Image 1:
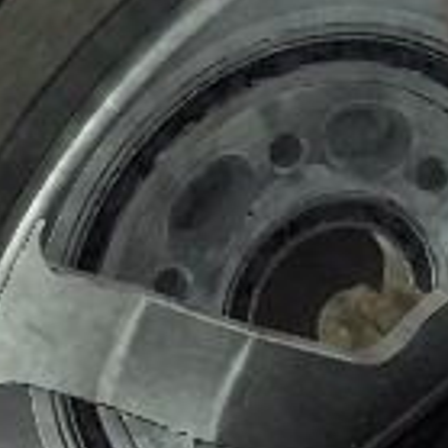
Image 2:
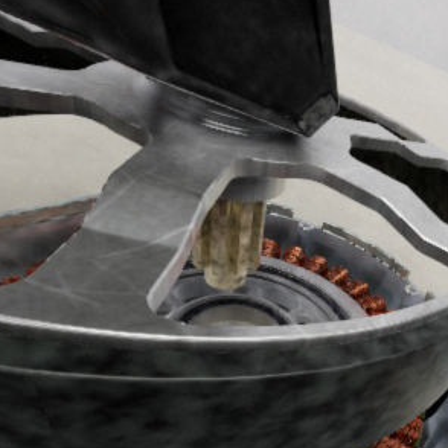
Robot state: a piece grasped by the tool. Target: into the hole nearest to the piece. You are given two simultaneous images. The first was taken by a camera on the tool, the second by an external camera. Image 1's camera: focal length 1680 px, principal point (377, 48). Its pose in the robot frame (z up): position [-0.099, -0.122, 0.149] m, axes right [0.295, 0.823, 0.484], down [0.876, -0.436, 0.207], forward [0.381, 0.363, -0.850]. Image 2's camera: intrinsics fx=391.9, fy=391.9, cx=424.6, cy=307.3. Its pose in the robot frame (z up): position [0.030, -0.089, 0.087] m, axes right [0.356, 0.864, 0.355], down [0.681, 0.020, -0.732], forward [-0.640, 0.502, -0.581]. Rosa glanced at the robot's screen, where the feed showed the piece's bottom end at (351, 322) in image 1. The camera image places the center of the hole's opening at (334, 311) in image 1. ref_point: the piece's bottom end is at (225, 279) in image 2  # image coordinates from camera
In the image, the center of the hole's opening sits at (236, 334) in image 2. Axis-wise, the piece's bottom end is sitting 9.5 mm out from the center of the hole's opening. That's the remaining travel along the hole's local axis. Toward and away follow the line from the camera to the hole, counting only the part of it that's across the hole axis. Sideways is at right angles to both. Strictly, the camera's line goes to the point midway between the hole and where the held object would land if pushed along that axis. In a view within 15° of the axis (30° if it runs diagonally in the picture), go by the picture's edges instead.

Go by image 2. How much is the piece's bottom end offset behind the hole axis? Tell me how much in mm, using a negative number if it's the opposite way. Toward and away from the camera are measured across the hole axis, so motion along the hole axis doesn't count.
4

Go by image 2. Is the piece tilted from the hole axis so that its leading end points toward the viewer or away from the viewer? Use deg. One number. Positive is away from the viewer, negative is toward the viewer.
-1

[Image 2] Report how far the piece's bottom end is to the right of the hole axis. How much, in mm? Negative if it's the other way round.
-3

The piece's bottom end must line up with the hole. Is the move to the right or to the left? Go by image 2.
right

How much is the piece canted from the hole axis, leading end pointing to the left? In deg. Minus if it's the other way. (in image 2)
-1
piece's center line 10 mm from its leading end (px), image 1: (412, 368)
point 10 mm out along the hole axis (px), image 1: (391, 353)
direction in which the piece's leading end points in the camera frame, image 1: [-0.47, -0.20, 0.86]
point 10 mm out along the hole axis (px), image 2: (240, 293)
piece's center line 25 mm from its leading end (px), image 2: (232, 135)
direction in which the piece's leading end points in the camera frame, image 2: [-0.33, 0.74, 0.58]
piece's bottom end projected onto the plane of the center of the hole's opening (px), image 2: (222, 318)
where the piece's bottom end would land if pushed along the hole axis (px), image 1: (298, 283)
